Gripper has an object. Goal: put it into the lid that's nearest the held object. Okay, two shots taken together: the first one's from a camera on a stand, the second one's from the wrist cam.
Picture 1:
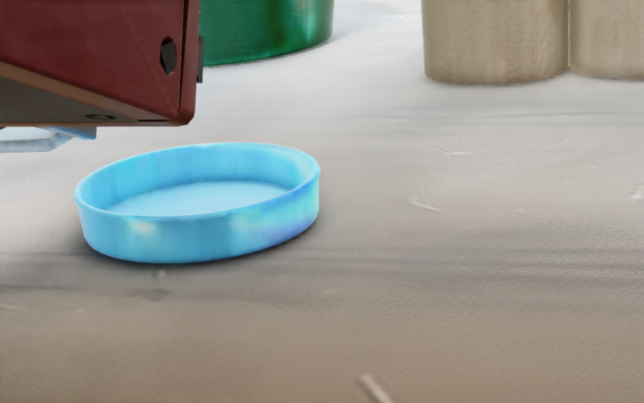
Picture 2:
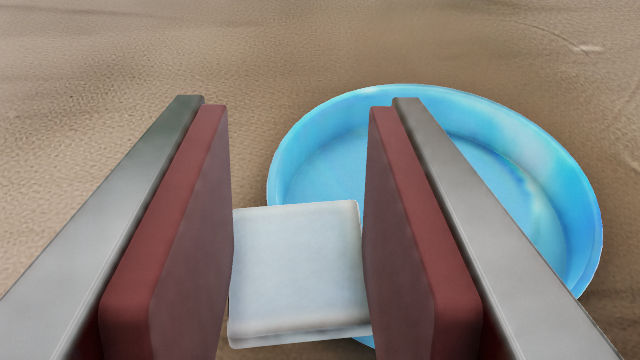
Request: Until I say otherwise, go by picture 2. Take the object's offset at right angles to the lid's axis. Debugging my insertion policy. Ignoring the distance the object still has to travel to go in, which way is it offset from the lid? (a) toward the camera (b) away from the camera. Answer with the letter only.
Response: a

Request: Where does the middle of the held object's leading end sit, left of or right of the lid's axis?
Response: left

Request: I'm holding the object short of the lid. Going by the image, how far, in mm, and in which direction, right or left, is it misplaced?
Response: 19.6 mm, left

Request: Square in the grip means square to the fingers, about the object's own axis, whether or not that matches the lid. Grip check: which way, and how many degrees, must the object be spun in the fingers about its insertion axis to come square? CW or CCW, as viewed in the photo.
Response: CW 3.8°

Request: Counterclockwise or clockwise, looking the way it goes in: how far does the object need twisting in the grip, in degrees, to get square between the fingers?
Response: clockwise, 3.8 degrees

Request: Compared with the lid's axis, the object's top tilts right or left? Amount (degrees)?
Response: 0.3° left

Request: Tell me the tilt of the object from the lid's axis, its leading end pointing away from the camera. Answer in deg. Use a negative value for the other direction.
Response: -0.1
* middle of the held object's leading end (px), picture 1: (35, 140)
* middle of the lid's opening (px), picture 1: (197, 175)
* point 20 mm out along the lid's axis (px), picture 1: (189, 104)
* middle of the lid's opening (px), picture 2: (431, 186)
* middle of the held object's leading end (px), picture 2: (298, 273)
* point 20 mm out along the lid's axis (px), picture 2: (450, 113)
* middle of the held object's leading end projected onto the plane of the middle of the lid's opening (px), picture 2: (299, 336)
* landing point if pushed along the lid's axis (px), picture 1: (47, 214)
